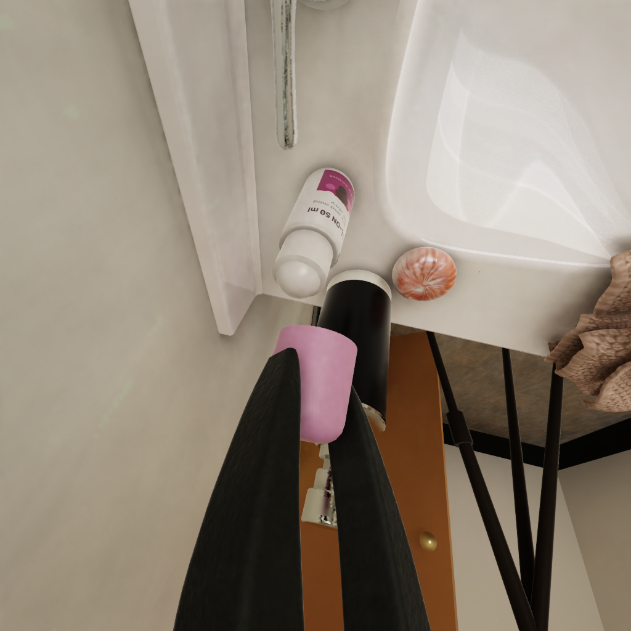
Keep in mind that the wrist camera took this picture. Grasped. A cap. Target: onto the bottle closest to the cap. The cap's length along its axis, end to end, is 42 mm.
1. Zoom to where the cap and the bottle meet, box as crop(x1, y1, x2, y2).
crop(270, 250, 470, 450)
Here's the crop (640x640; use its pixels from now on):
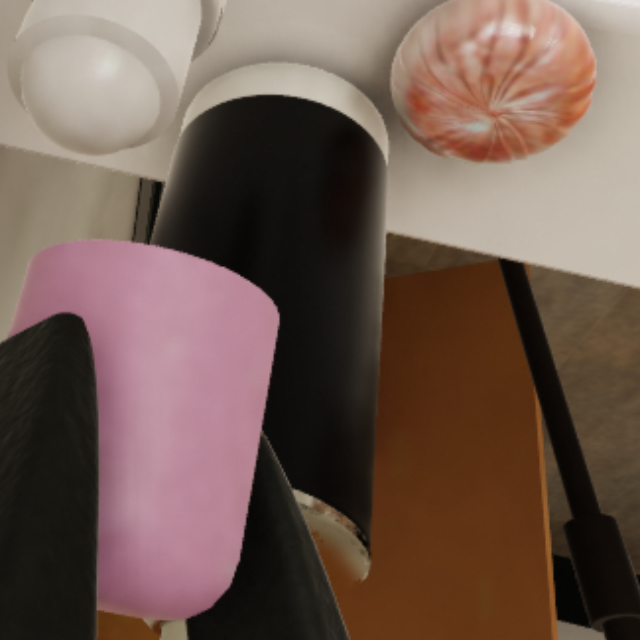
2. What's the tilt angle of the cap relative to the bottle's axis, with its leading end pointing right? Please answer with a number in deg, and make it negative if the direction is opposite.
-2.3
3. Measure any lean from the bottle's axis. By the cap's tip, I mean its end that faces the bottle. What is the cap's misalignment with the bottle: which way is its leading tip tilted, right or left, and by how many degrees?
Left, 2.3 degrees
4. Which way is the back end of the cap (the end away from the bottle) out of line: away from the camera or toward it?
Away from the camera
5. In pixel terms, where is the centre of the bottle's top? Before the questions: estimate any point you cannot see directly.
[75, 132]
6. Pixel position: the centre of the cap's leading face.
[152, 296]
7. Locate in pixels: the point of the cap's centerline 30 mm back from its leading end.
[104, 509]
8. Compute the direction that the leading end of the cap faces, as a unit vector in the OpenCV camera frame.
[0.21, -0.88, 0.43]
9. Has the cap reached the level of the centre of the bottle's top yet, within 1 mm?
no
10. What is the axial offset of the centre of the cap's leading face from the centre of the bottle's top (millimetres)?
28 mm
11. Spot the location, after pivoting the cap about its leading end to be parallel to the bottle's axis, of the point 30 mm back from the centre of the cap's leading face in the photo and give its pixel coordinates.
[103, 493]
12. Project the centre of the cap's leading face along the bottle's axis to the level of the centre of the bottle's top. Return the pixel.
[186, 158]
